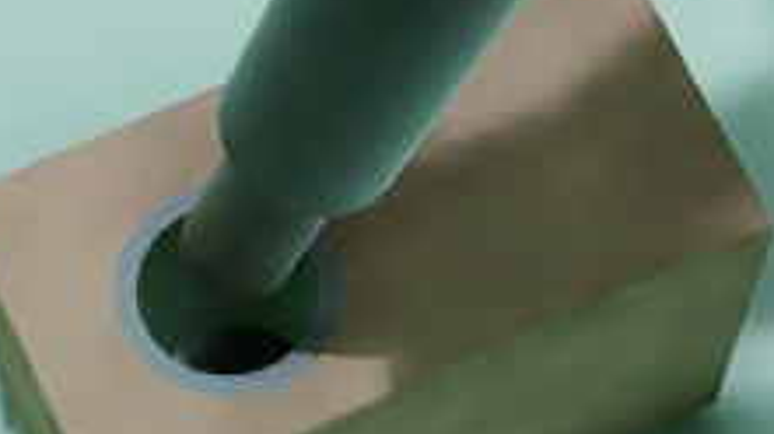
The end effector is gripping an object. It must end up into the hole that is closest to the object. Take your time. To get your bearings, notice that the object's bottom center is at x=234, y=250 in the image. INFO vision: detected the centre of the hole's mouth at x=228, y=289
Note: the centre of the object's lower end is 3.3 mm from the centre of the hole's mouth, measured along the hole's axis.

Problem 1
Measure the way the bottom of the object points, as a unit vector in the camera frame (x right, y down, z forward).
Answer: [-0.25, 0.25, 0.93]
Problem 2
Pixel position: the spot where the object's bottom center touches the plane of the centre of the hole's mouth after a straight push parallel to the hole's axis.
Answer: x=235, y=268
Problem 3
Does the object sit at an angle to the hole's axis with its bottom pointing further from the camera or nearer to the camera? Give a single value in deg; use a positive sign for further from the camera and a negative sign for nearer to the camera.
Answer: 4
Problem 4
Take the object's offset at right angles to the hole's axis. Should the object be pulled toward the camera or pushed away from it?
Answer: pulled
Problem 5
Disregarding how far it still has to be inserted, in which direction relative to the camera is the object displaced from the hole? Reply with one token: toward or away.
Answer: away
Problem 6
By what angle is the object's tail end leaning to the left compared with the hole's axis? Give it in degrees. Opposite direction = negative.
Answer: -13
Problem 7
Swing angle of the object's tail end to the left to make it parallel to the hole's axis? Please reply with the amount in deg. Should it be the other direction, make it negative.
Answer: 13
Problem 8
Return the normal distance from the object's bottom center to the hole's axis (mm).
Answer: 2
